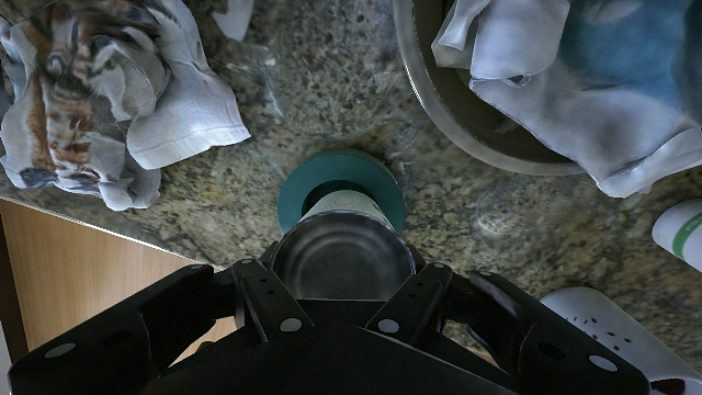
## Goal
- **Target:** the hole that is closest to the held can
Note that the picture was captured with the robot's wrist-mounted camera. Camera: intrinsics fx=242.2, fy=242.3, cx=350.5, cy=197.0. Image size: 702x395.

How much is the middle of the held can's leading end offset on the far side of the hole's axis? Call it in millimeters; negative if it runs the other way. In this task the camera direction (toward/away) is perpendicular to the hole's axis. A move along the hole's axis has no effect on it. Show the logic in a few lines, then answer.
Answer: Leading end at (346, 228), hole at (340, 217)
Gap along the axis ≈ 10.7 mm
Pushed straight in, it lands at (346, 223)
Its miss has a component of 4.8 px away from the camera
Scale that way ≈ 0.9 px/mm
Offset = 4.8 / 0.9 = 5.3 mm
=> 5.3

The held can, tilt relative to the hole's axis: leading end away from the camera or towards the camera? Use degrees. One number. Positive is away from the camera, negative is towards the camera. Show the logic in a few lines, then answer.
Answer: If it were straight, the held can would be seen about 30° from end-on
It's seen about 14° from end-on
Its back end leans 30 - 14 = 16° towards the camera, so its leading end points away from the camera
=> 16
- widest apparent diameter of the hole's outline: 79 px
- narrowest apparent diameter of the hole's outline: 70 px
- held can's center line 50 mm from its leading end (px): (345, 245)
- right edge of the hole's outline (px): (379, 222)
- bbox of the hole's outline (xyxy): [301, 179, 380, 250]
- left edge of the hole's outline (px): (301, 212)
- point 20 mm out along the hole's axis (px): (338, 227)
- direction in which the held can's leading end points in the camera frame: [0.00, -0.12, 0.99]
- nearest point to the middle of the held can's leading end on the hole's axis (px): (339, 222)
